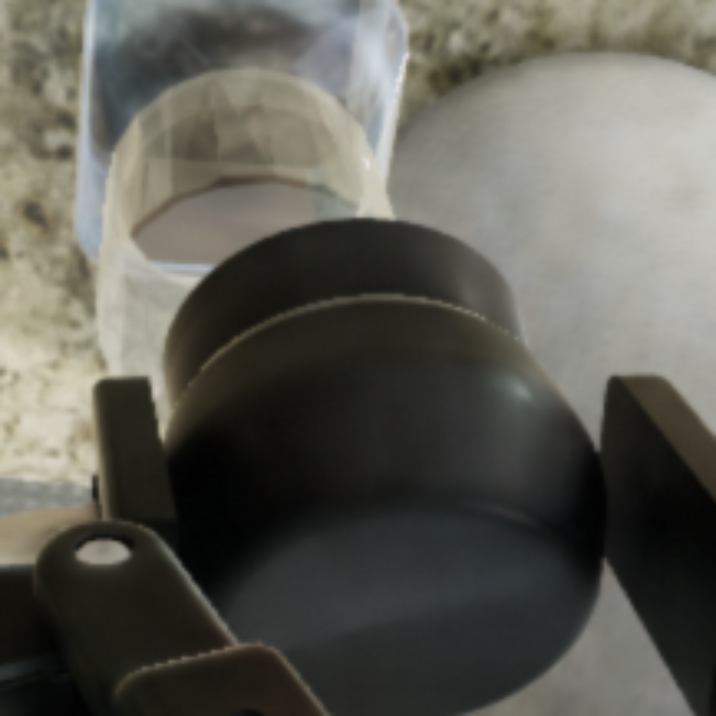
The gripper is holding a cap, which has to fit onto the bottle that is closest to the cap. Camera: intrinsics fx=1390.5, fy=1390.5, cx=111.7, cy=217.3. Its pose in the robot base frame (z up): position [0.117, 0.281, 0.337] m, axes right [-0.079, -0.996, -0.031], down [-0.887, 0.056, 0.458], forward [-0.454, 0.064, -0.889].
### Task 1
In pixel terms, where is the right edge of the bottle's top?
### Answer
(415, 300)
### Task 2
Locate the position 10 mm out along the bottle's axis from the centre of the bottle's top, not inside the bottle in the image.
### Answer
(261, 364)
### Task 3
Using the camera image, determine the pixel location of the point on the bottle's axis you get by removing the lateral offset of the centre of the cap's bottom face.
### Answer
(259, 349)
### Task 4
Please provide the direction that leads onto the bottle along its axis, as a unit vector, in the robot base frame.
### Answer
[0.00, 0.00, -1.00]
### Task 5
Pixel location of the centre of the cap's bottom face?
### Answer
(341, 357)
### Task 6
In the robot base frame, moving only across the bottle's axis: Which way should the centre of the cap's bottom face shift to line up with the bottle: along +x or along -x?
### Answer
+x
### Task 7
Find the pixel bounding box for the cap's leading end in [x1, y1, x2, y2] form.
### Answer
[163, 217, 521, 476]
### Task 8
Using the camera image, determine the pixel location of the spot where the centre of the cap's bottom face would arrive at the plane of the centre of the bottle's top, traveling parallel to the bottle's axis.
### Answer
(335, 331)
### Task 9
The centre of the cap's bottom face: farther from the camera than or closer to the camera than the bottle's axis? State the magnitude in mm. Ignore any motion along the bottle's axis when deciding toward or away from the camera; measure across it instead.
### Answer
Farther, 3.1 mm
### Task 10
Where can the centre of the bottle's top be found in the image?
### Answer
(256, 324)
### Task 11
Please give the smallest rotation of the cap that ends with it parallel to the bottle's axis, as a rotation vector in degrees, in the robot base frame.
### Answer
[-2, 11, 0]
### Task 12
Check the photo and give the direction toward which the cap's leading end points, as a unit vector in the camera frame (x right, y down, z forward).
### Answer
[-0.02, -0.62, 0.79]
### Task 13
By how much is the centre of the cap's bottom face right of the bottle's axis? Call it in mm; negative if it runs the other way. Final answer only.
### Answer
10.5
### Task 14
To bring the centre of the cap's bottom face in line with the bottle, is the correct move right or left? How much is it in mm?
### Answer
Left, 10.5 mm
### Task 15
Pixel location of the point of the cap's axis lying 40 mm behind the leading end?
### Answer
(393, 608)
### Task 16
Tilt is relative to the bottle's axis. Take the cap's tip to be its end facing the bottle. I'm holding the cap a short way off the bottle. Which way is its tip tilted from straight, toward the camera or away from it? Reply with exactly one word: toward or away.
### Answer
toward
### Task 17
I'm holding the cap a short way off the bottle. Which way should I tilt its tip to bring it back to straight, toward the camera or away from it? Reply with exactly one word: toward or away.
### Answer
away
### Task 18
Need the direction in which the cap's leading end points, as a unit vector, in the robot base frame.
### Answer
[0.19, 0.03, -0.98]
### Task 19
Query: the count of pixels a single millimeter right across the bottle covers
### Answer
7.3
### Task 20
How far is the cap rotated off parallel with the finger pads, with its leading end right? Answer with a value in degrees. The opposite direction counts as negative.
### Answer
0
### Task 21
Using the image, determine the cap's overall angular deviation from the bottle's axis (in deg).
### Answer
11°
